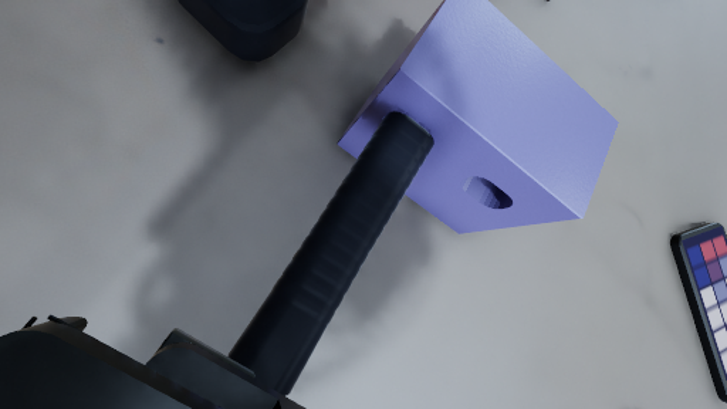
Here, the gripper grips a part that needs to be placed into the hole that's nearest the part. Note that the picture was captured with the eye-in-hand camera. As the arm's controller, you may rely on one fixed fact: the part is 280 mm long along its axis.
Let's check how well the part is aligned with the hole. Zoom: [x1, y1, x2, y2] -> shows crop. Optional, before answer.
[280, 60, 510, 290]
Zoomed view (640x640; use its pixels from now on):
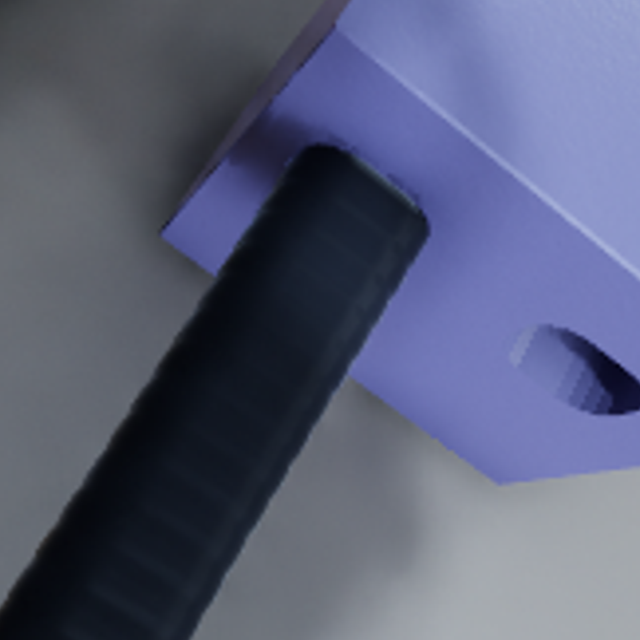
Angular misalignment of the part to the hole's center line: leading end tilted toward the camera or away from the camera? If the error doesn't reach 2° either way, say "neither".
neither
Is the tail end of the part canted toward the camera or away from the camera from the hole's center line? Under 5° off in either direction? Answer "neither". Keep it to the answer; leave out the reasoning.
neither
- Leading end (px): [360, 196]
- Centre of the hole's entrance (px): [355, 202]
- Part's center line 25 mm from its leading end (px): [297, 299]
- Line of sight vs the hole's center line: 58°
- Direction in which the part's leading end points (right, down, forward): [0.50, -0.80, 0.33]
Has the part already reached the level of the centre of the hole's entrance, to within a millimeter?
Yes
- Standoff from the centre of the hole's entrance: 0.6 mm
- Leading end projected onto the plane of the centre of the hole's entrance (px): [362, 193]
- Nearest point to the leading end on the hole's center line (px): [354, 204]
